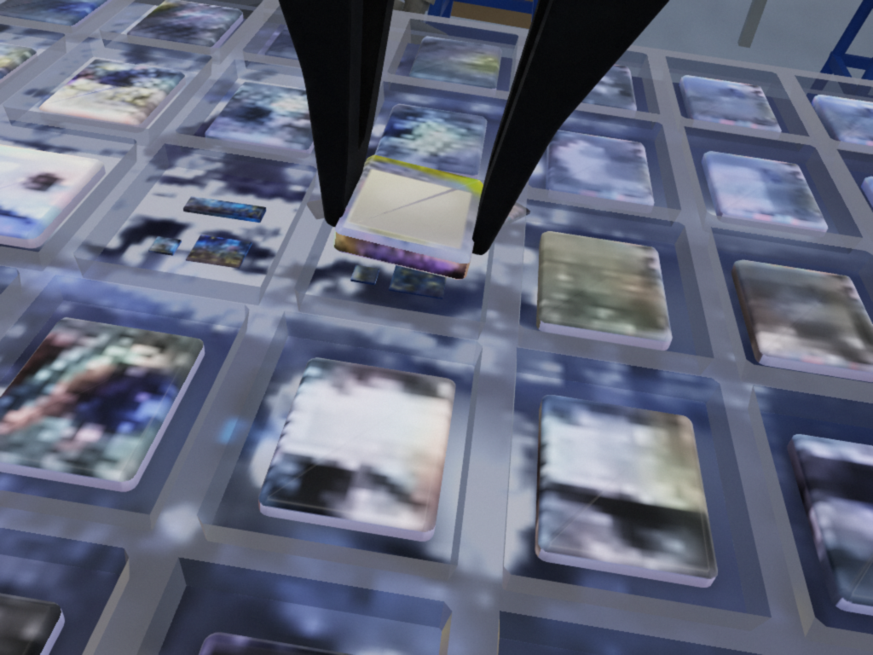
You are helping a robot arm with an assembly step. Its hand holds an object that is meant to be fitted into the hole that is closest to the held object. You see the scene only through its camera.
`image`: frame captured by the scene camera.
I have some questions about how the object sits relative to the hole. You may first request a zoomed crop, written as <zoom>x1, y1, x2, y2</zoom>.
<zoom>230, 60, 590, 420</zoom>
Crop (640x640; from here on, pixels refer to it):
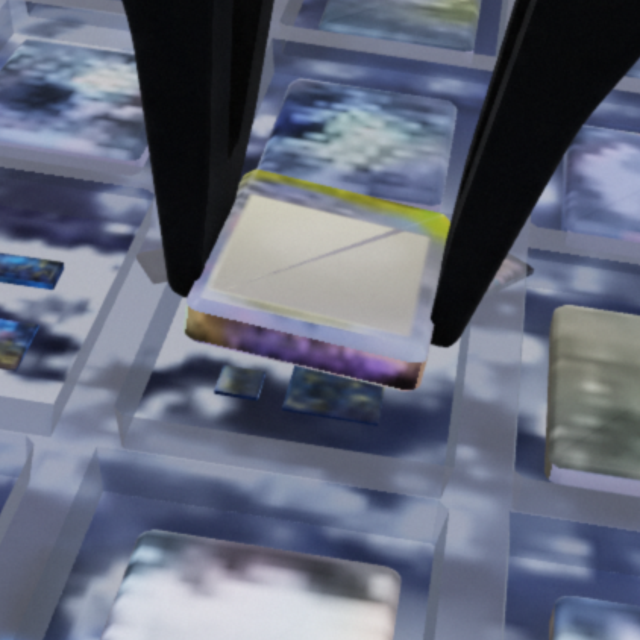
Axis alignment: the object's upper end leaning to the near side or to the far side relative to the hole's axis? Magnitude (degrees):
Far side, 1 degree
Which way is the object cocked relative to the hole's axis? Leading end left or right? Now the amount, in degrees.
Left, 5 degrees
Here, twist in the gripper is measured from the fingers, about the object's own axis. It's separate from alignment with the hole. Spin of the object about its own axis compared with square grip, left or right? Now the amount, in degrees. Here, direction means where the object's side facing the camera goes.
0 degrees
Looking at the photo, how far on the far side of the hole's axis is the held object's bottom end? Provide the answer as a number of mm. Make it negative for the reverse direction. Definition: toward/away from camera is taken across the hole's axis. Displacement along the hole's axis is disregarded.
0.6
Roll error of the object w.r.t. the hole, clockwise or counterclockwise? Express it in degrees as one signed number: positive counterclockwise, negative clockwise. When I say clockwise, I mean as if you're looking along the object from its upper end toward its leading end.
-1
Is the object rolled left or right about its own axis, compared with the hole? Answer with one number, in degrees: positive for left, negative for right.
1
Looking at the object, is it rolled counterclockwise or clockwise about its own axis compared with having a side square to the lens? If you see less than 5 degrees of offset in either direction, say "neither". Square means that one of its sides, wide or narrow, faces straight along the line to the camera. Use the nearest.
neither
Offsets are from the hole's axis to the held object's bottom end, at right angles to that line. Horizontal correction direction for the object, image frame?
left
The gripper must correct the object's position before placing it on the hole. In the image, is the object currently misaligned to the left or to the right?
To the right
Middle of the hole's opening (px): [315, 317]
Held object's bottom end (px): [322, 292]
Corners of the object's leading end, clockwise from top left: [241, 201], [446, 250], [417, 399], [178, 342]
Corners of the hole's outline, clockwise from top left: [203, 197], [481, 240], [454, 467], [109, 413]
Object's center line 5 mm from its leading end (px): [330, 256]
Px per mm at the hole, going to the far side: 4.8
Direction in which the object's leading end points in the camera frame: [-0.19, 0.75, 0.63]
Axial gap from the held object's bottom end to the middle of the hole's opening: 3.2 mm
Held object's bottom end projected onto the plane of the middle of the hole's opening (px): [320, 315]
